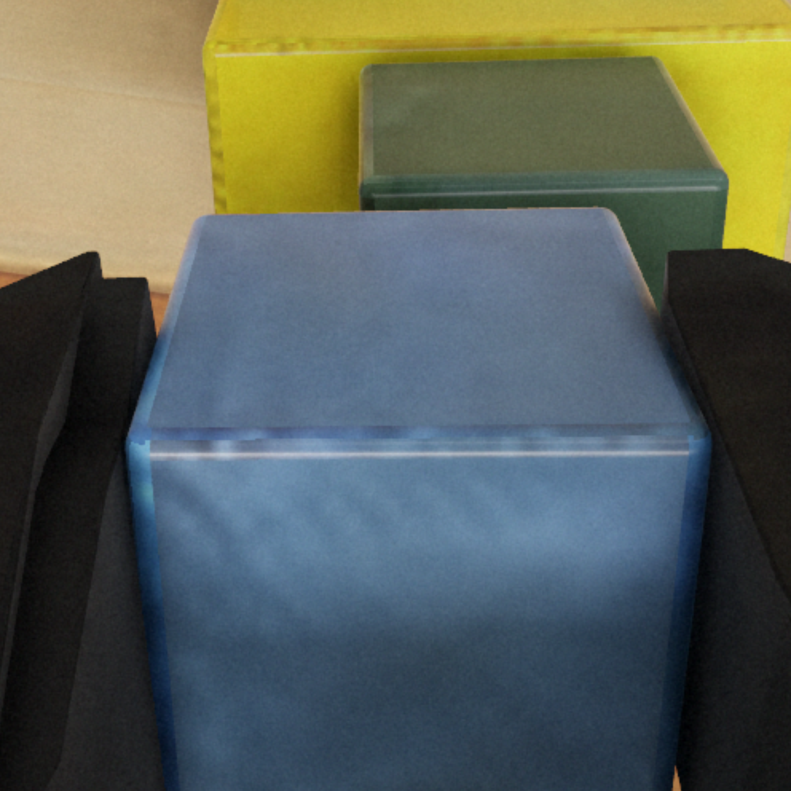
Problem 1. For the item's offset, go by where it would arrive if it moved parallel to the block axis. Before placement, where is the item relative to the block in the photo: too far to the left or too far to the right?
It's too far to the left.
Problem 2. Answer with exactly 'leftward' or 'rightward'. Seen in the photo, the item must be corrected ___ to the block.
rightward
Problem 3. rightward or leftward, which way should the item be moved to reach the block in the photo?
rightward
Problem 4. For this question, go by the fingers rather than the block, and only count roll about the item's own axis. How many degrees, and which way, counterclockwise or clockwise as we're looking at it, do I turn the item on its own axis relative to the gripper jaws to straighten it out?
2 degrees counterclockwise
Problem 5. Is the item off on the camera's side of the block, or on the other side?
the camera's side
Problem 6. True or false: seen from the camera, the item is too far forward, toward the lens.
True
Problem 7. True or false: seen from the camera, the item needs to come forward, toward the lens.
False
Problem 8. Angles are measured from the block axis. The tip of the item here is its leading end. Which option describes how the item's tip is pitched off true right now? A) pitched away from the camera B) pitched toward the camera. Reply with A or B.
A
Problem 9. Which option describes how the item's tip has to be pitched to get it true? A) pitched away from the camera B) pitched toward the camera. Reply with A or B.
B
